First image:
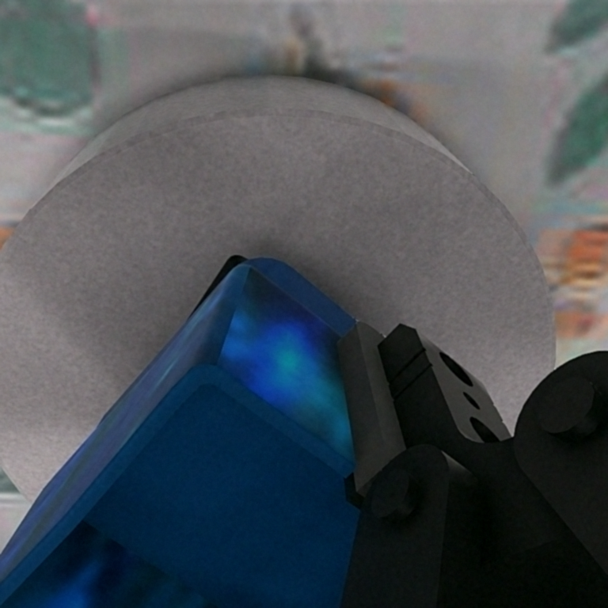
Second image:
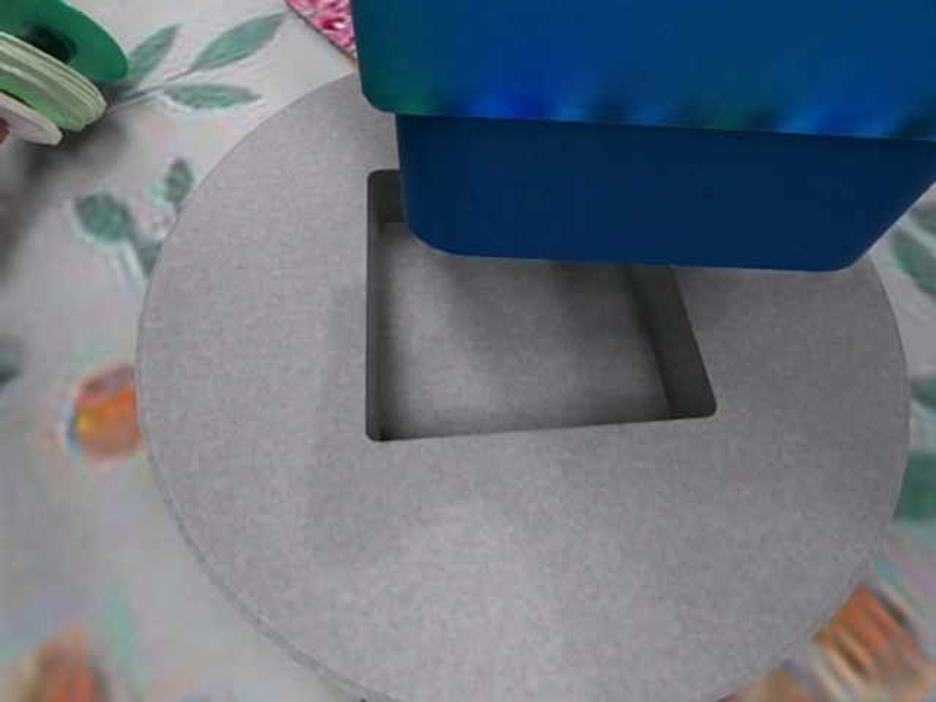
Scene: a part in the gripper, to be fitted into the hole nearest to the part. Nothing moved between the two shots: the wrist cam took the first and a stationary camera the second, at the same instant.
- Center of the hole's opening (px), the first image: (274,402)
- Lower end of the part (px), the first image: (278,431)
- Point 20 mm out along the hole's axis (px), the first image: (279,456)
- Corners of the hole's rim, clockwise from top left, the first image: (234,249), (443,369), (306,521), (107,435)
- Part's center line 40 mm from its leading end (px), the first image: (259,580)
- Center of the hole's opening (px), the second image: (522,277)
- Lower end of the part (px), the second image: (608,128)
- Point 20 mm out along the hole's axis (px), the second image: (538,206)
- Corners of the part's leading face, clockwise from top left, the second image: (430,34), (738,50), (886,277), (396,255)
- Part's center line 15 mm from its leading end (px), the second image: (641,16)
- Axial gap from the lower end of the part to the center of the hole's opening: 28 mm
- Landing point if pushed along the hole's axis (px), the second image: (569,242)
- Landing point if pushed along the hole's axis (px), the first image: (272,358)
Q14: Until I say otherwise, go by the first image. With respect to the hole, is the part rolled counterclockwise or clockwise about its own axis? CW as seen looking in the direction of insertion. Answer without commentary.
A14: Clockwise
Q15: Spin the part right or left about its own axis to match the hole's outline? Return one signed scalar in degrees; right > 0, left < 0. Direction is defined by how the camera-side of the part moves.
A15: -7
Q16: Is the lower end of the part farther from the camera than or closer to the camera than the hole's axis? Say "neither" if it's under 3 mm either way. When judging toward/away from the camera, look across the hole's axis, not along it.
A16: Closer
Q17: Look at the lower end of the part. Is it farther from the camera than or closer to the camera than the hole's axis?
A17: Closer
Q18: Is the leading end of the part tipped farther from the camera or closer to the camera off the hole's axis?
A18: Farther
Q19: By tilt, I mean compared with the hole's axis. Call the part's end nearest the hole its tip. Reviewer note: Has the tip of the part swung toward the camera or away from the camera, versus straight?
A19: The tip has swung 7° away from the camera.
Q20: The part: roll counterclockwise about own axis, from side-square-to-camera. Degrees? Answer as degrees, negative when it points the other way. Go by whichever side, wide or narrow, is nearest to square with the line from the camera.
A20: -34
